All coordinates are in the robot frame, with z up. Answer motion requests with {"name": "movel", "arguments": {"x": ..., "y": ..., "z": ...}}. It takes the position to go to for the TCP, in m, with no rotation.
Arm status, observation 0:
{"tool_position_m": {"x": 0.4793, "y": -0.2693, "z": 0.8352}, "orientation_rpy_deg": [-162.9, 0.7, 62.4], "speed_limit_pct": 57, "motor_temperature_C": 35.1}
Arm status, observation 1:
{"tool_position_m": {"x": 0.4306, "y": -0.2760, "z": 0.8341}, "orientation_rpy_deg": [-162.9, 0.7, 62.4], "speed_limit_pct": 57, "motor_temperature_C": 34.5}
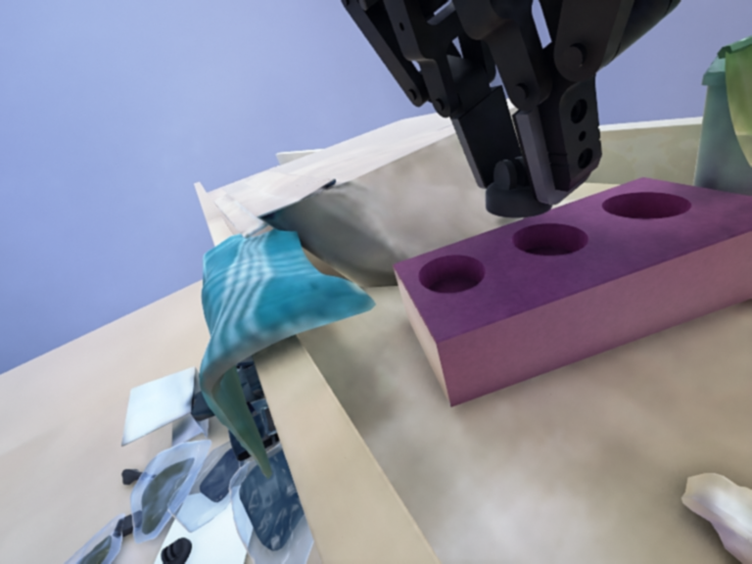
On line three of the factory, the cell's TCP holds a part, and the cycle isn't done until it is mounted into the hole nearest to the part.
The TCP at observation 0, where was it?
{"x": 0.4793, "y": -0.2693, "z": 0.8352}
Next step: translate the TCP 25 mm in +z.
{"name": "movel", "arguments": {"x": 0.4306, "y": -0.2760, "z": 0.8591}}
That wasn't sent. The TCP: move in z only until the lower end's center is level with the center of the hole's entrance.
{"name": "movel", "arguments": {"x": 0.4306, "y": -0.2760, "z": 0.8215}}
